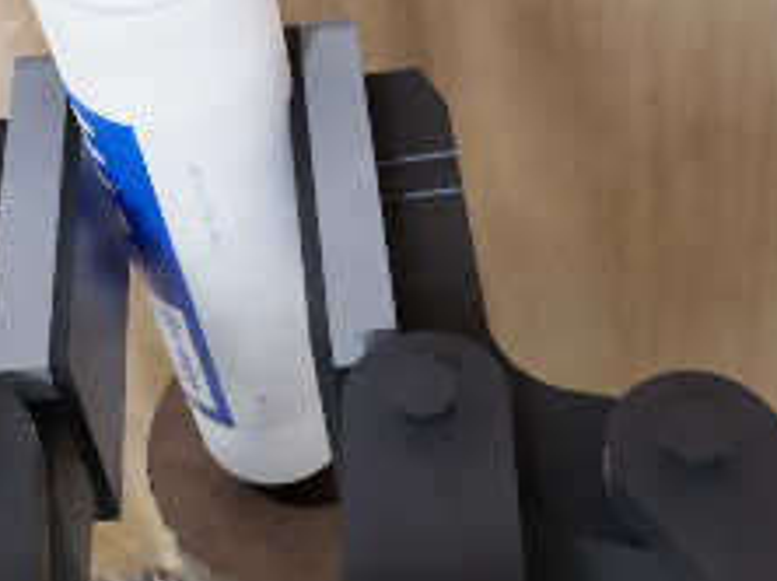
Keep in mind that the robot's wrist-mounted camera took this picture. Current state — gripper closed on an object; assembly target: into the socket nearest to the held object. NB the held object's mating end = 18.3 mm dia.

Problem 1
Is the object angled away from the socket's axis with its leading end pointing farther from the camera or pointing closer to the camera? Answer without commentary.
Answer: Farther
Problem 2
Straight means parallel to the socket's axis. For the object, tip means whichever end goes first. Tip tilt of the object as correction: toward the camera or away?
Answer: As correction, the tip should be tilted 11° toward the camera.
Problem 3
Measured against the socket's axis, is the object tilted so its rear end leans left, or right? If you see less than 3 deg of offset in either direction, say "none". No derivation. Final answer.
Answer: none
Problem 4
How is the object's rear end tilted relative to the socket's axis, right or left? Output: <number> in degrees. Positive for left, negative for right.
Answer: -1
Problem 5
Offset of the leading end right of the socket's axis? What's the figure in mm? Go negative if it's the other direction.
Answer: -3.7
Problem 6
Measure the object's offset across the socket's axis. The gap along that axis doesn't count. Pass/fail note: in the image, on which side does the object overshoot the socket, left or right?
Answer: Left
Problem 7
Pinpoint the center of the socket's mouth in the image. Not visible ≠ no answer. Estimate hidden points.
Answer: [314, 431]
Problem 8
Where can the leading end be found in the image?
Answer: [275, 411]
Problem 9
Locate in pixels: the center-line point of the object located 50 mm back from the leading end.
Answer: [217, 207]
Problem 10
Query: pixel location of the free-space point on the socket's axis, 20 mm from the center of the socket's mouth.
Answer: [284, 336]
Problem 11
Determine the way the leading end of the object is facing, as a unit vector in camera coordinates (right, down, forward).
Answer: [0.12, 0.54, 0.83]
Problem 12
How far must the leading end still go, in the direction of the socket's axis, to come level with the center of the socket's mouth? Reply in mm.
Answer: 5.9 mm
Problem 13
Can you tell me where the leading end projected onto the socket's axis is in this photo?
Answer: [306, 404]
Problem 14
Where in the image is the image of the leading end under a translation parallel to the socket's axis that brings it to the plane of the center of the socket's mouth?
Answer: [284, 438]
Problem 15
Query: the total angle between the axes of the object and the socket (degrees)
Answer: 11 deg
